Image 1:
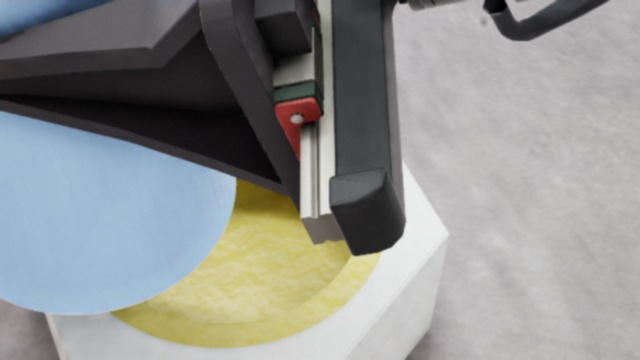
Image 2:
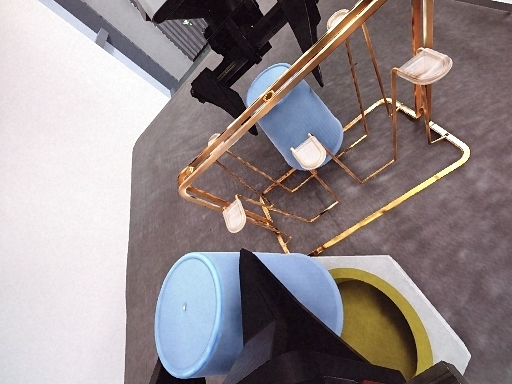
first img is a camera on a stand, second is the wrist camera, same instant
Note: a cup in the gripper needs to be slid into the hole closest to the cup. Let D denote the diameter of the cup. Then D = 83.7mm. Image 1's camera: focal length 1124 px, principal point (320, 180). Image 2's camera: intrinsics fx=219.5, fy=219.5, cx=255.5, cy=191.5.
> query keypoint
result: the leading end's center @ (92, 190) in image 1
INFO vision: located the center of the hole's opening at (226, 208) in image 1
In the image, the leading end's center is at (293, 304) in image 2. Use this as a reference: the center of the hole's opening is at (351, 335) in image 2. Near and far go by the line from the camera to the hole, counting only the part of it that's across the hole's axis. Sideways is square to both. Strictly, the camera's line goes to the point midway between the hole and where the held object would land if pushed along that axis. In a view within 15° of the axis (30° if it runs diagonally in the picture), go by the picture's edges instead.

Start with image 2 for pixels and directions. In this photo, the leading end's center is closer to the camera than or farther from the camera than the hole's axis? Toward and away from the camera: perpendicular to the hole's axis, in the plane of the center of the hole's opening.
farther

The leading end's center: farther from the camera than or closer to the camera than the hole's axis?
farther

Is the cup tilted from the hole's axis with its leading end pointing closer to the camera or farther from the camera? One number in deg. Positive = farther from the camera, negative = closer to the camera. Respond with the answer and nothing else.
-3.3

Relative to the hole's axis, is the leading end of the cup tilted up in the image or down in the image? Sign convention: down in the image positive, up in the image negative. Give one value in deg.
+0.7

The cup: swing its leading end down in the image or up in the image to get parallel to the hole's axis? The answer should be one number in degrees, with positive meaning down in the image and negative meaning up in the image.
-0.7
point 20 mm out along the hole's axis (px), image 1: (225, 168)
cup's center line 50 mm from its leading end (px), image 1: (61, 74)
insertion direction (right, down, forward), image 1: [-0.04, 0.64, 0.77]
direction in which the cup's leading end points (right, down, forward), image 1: [-0.01, 0.60, 0.80]
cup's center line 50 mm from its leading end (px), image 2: (255, 305)
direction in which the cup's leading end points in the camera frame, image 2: [0.64, 0.33, 0.69]
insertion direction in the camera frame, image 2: [0.60, 0.35, 0.72]
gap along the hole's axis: 29.4 mm
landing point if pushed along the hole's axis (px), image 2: (308, 303)
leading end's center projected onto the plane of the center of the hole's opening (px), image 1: (103, 250)
